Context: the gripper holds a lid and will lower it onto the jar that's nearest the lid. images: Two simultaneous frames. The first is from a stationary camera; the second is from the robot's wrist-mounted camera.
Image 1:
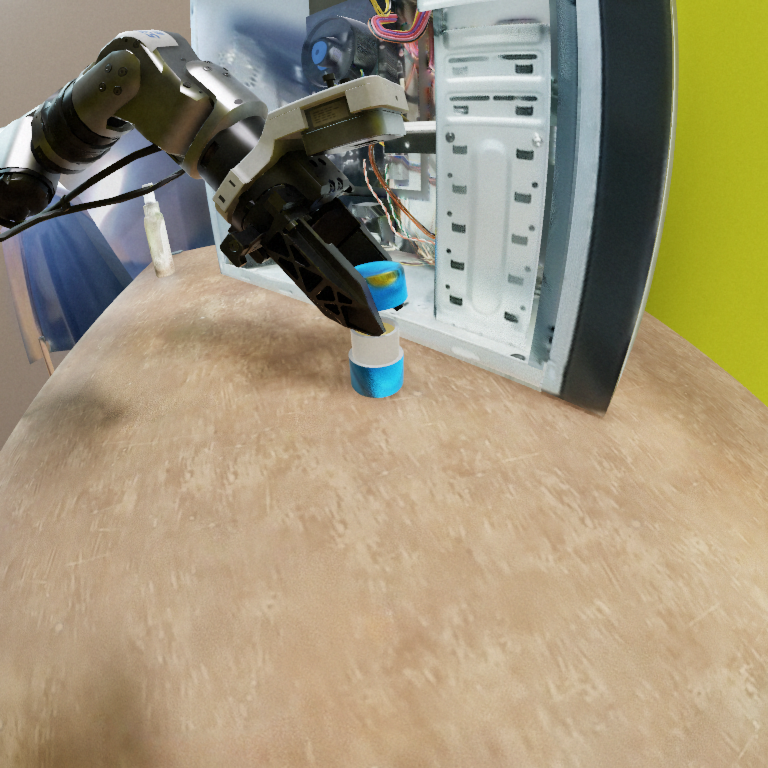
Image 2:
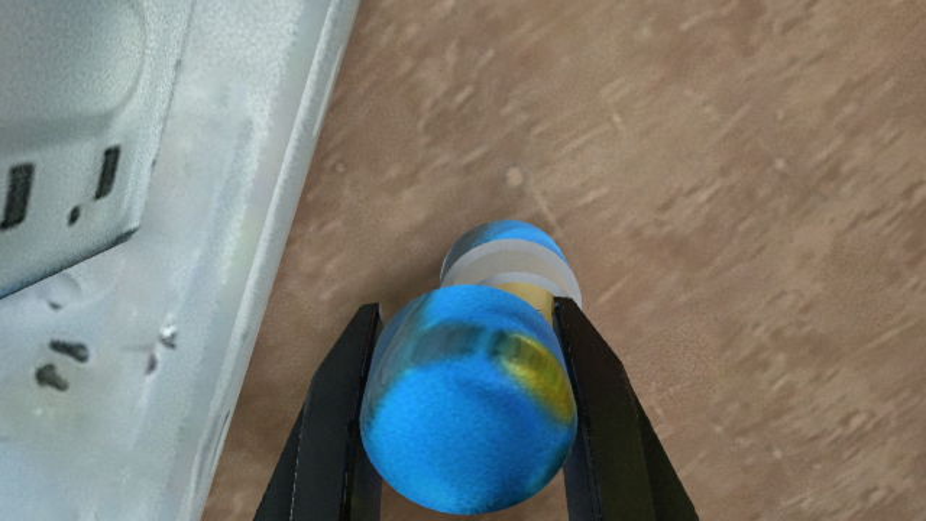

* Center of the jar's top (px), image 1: (374, 326)
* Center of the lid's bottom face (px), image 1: (378, 300)
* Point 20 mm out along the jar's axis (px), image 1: (373, 293)
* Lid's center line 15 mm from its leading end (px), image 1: (374, 275)
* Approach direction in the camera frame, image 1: [0.03, 0.81, 0.58]
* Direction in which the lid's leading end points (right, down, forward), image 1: [0.15, 0.83, 0.54]
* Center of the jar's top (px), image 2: (515, 338)
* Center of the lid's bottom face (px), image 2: (467, 368)
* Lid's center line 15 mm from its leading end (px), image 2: (468, 420)
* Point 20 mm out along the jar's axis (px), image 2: (524, 385)
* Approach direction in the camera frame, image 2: [0.00, -0.27, 0.96]
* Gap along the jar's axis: 12 mm
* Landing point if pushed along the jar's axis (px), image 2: (467, 342)
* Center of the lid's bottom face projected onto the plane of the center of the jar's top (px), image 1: (379, 319)

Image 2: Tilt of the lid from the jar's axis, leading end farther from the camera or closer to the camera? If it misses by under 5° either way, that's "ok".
Closer

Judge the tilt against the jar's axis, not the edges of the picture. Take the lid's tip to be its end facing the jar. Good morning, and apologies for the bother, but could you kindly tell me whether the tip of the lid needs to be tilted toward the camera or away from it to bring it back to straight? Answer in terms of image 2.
Away

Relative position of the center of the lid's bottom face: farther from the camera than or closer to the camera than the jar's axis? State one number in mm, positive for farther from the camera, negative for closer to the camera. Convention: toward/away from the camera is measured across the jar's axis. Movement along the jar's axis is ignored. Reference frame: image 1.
+9

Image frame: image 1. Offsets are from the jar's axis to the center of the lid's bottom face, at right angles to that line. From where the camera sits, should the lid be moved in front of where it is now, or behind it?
in front
